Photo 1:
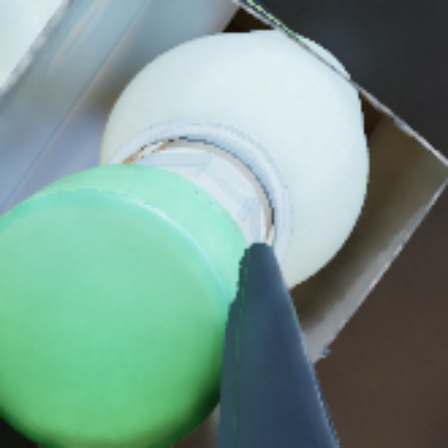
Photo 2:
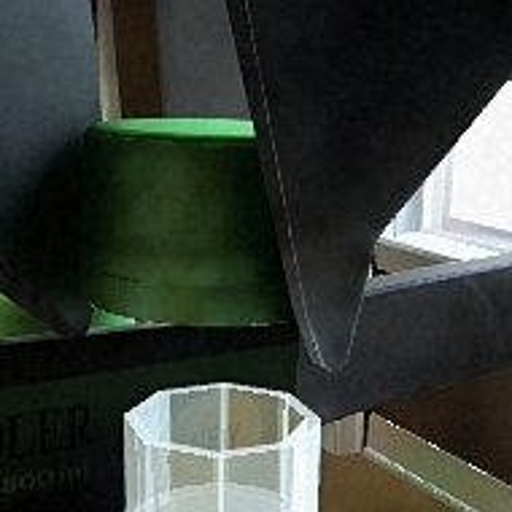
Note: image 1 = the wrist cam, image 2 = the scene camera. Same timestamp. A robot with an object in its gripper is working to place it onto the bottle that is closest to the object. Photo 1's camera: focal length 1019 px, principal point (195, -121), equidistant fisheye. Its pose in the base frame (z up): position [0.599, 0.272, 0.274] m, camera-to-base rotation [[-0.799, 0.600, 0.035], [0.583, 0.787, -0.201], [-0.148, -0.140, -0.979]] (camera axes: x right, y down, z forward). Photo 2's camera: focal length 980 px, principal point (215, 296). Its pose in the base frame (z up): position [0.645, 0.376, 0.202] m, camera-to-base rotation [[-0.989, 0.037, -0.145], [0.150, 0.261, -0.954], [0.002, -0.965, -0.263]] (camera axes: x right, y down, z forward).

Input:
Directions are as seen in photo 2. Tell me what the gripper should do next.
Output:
Shift the object 1.5 mm right. Then guide it straight on.

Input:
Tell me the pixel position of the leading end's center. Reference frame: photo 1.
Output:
(130, 289)

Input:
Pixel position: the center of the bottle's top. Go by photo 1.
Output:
(164, 250)

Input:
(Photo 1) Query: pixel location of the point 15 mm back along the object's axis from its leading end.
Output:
(95, 326)

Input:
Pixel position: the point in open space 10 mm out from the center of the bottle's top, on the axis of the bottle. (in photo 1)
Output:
(147, 271)

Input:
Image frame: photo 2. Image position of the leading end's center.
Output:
(207, 293)

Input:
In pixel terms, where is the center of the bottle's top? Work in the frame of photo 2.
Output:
(221, 417)

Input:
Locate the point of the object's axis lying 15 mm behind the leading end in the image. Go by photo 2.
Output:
(211, 143)

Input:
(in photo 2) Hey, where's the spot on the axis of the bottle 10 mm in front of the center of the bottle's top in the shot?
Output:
(221, 326)

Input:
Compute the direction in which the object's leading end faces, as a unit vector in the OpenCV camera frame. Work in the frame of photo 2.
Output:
[-0.03, 0.97, 0.24]

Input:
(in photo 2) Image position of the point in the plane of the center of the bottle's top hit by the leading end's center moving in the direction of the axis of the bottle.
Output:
(207, 418)

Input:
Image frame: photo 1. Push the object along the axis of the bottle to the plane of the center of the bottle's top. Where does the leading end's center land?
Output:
(155, 259)
